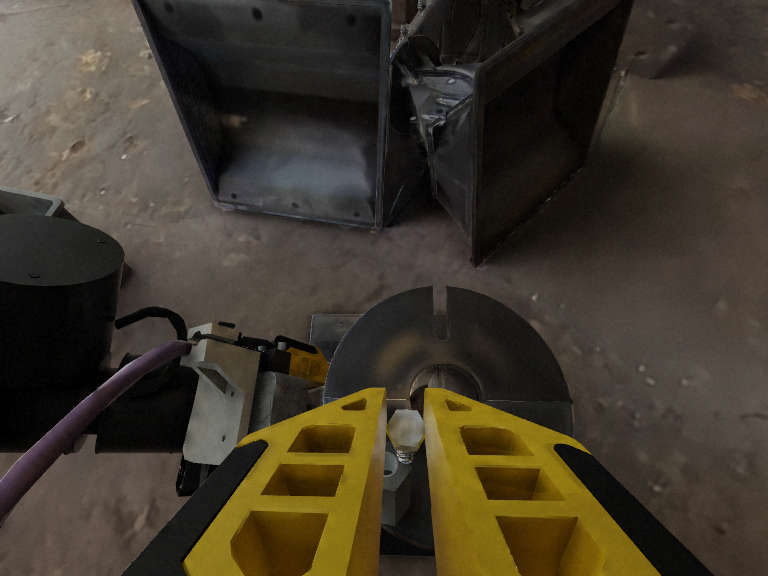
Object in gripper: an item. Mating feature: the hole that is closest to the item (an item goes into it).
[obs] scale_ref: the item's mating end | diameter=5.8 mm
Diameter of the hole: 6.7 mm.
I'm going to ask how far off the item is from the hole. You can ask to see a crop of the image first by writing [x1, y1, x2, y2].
[350, 390, 460, 500]
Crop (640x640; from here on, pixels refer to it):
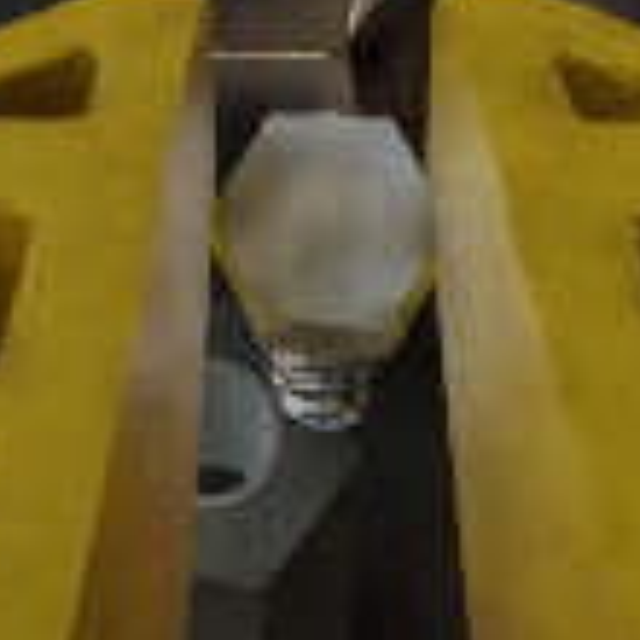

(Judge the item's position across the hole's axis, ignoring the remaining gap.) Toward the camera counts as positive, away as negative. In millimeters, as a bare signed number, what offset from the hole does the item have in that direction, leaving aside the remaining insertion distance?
-2.6

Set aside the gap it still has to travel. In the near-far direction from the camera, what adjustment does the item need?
Move it nearer the camera.

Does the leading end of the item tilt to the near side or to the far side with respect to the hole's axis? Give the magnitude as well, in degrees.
Far side, 5 deg

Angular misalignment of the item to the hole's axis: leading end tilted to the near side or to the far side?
Far side

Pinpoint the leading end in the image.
(324, 375)

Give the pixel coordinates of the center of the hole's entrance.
(208, 430)

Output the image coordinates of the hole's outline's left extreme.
(147, 429)

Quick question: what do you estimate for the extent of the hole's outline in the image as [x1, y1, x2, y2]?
[147, 367, 269, 496]

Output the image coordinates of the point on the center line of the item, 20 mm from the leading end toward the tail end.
(328, 246)

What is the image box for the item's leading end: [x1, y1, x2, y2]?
[271, 319, 378, 432]

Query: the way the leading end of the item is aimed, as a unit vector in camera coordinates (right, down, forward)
[0.04, 0.67, 0.74]

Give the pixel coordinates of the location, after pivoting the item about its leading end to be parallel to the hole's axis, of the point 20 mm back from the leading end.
(332, 207)

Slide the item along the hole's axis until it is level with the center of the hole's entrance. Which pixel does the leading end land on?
(324, 384)
